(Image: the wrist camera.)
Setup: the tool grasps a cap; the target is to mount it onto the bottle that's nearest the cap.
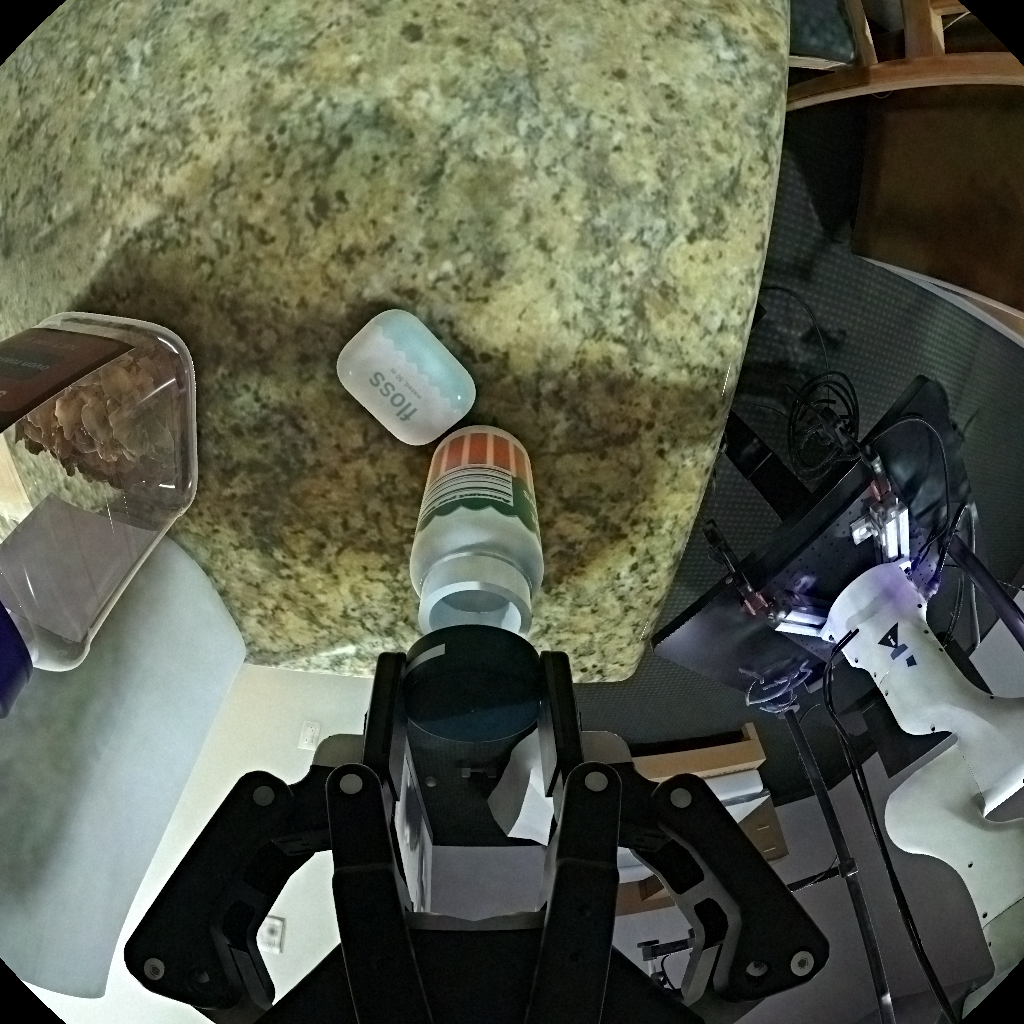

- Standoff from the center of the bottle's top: 23 mm
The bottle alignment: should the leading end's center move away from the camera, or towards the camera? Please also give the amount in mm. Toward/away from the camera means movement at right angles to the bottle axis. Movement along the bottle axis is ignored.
Away, 5 mm
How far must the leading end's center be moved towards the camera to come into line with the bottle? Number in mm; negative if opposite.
-5
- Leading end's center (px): (472, 669)
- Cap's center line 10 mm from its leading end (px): (472, 697)
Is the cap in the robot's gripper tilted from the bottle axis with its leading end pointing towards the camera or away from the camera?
Away
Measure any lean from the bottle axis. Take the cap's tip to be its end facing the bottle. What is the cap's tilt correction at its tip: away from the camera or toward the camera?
The tip needs 2.3° toward the camera.
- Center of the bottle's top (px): (474, 622)
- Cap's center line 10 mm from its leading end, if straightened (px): (472, 698)
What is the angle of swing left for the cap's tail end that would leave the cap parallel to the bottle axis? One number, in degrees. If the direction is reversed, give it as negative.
0.6
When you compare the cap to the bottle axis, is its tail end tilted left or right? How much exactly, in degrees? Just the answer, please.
Right, 0.6°
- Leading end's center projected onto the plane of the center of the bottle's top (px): (473, 613)
